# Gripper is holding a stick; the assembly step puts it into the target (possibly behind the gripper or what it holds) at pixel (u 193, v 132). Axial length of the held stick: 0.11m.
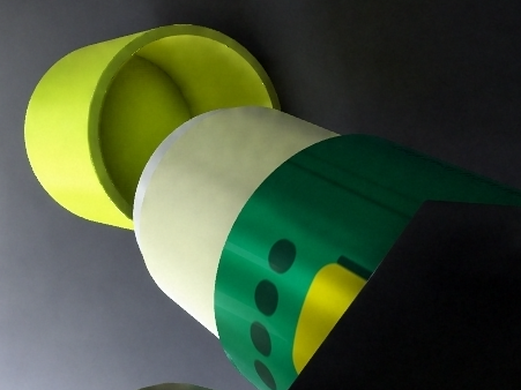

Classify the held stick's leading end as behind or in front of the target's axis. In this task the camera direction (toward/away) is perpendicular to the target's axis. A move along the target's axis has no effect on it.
In front
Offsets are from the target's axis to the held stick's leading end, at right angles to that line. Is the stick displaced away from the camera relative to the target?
No
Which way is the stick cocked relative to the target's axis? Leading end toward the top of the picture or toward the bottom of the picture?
Up
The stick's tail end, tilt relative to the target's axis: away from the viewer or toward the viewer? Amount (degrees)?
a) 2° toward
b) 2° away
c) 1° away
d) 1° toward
b
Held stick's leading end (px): [221, 200]
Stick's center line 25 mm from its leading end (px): [337, 268]
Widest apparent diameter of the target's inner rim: 195 px
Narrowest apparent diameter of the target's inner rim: 175 px
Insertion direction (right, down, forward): [-0.62, -0.05, 0.78]
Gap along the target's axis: 13 mm
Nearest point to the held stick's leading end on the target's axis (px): [240, 132]
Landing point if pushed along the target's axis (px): [175, 195]
